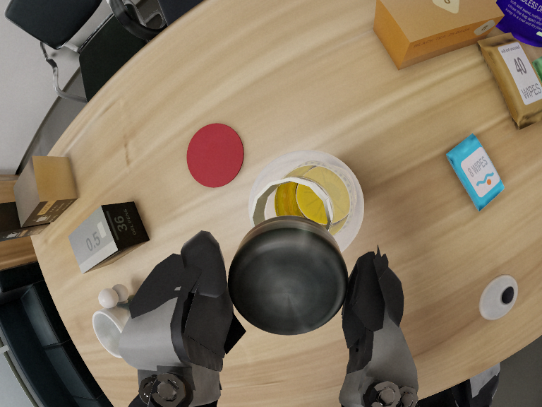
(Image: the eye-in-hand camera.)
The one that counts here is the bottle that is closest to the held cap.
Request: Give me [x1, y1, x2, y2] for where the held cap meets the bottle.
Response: [210, 130, 430, 350]
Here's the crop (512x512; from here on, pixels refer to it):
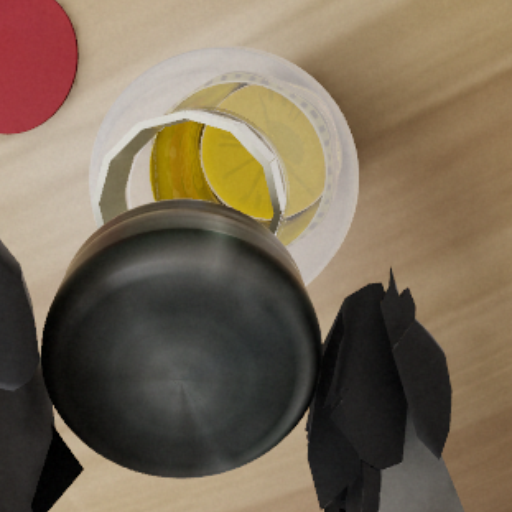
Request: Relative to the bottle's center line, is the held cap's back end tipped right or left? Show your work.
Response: Leading end at (182, 317)
10 mm back along its center line: (181, 346)
If it were straight, that would be at (168, 337)
The difference has a component of 13.2 px right
At about 6.46 px/mm, that's 13.2 / 6.46 = 2.0 mm
Its back end leans asin(2.0 / 10) = 12° that way, so its leading end points left
Answer: Right
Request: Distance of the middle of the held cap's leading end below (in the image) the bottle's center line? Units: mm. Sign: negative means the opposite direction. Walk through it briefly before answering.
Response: Leading end at (182, 317), bottle at (183, 208)
Gap along the axis ≈ 13.4 mm
Pushed straight on, it lands at (198, 295)
Its miss has a component of 86.5 px down in the image
Scale that way ≈ 5.28 px/mm
Offset = 86.5 / 5.28 = 16.4 mm
Answer: 16.4
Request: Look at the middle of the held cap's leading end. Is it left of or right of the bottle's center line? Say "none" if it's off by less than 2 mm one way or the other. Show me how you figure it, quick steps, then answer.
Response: Leading end at (182, 317), bottle at (183, 208)
Gap along the axis ≈ 13.4 mm
Pushed straight on, it lands at (198, 295)
Its miss has a component of 16.0 px right
Scale that way ≈ 5.32 px/mm
Offset = 16.0 / 5.32 = 3.0 mm
Answer: Right
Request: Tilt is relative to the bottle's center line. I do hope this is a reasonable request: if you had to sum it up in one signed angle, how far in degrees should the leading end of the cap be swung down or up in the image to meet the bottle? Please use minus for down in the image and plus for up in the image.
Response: -8°
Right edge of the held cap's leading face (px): (306, 314)
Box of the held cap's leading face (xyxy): [60, 197, 306, 418]
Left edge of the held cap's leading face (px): (59, 317)
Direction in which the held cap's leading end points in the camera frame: [0.07, -0.22, 0.97]
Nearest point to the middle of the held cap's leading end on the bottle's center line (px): (165, 220)
